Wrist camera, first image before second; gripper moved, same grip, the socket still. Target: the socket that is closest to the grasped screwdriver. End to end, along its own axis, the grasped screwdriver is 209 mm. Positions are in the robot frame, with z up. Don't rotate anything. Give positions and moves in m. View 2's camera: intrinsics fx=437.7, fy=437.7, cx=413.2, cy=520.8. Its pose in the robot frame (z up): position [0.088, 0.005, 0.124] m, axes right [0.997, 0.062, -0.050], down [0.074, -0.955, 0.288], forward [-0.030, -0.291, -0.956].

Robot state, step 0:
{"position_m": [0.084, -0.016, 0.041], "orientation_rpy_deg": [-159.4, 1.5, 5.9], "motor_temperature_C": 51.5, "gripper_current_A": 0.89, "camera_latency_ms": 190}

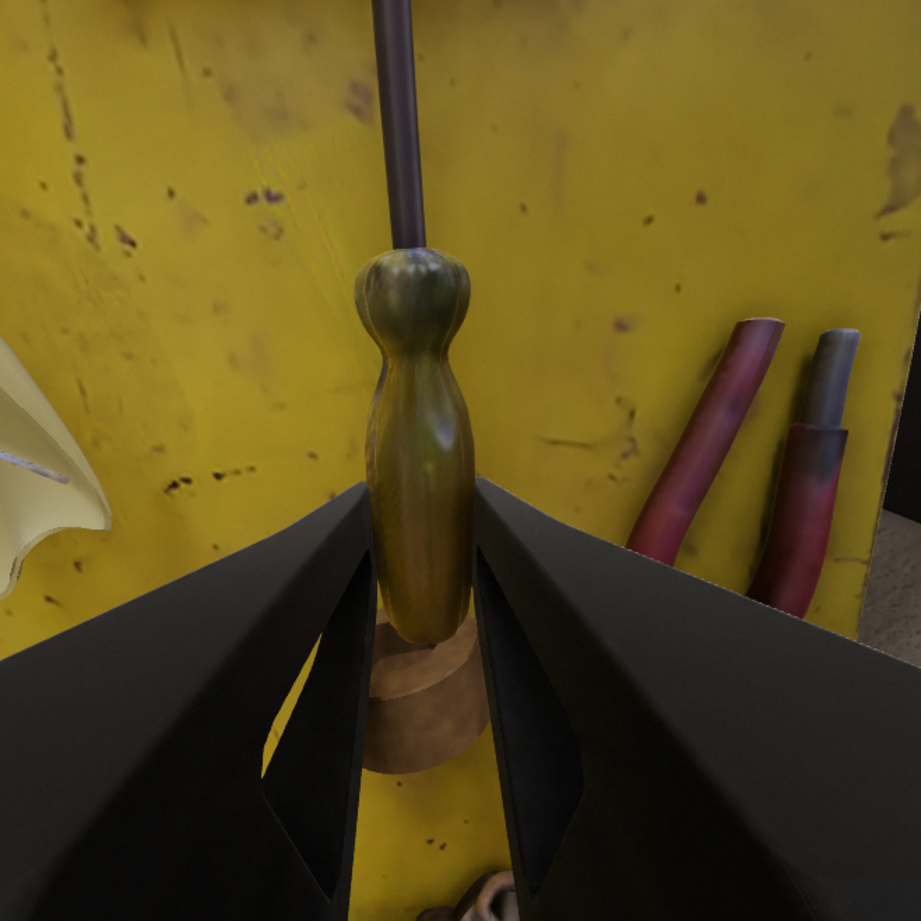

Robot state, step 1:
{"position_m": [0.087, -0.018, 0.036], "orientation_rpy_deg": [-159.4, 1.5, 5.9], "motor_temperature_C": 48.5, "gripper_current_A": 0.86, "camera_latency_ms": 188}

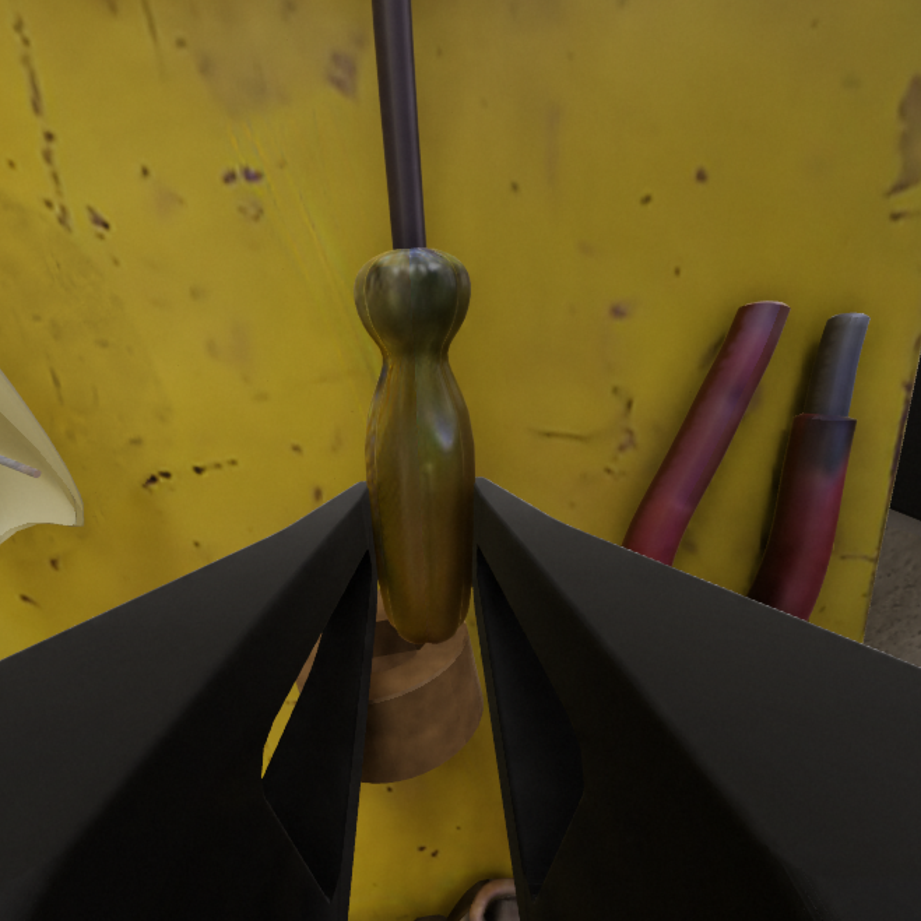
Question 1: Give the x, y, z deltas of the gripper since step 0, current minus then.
[0.003, -0.002, -0.005]
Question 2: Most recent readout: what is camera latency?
188 ms
